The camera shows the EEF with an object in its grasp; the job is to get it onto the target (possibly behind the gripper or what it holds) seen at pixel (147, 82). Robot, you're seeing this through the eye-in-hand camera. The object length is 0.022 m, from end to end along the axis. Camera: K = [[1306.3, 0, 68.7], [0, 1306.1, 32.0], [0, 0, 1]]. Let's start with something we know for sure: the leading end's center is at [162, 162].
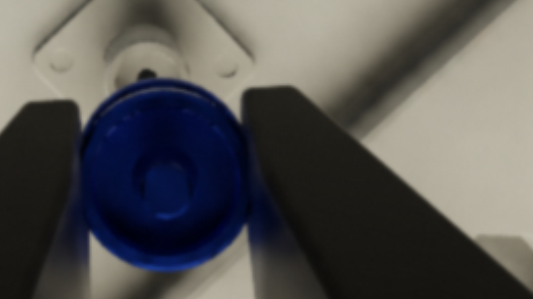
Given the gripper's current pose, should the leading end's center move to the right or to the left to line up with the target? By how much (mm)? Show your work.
Leading end at [162, 162], target at [147, 82]
Gap along the axis ≈ 13.5 mm
Pushed straight on, it lands at [156, 135]
Its miss has a component of 9.2 px to the right
Scale that way ≈ 10.55 px/mm
Offset = 9.2 / 10.55 = 0.9 mm
=> 0.9 mm left

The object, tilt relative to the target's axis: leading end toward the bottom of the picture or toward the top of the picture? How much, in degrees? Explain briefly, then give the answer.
Leading end at [162, 162]
20 mm back along its center line: [166, 189]
If it were straight, that would be at [174, 219]
The difference has a component of 29.7 px toward the top of the picture
At about 14.11 px/mm, that's 29.7 / 14.11 = 2.1 mm
Its rear end leans asin(2.1 / 20) = 6° that way, so its leading end points toward the bottom of the picture
=> 6° down

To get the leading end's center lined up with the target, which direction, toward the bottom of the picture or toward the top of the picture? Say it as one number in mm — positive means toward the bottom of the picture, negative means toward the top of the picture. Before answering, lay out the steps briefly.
Leading end at [162, 162], target at [147, 82]
Gap along the axis ≈ 13.5 mm
Pushed straight on, it lands at [156, 135]
Its miss has a component of 52.6 px toward the bottom of the picture
Scale that way ≈ 10.42 px/mm
Offset = 52.6 / 10.42 = 5.0 mm
=> -5.0

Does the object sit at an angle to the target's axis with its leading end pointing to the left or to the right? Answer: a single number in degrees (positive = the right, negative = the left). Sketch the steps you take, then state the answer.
Leading end at [162, 162]
20 mm back along its center line: [166, 189]
If it were straight, that would be at [174, 219]
The difference has a component of 8.5 px to the left
At about 14.39 px/mm, that's 8.5 / 14.39 = 0.6 mm
Its rear end leans asin(0.6 / 20) = 2° that way, so its leading end points to the right
=> 2

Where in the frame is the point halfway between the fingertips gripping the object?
[146, 152]

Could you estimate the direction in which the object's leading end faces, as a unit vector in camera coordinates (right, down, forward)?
[0.06, 0.01, 1.00]

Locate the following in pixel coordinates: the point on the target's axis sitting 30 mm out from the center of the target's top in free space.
[160, 138]
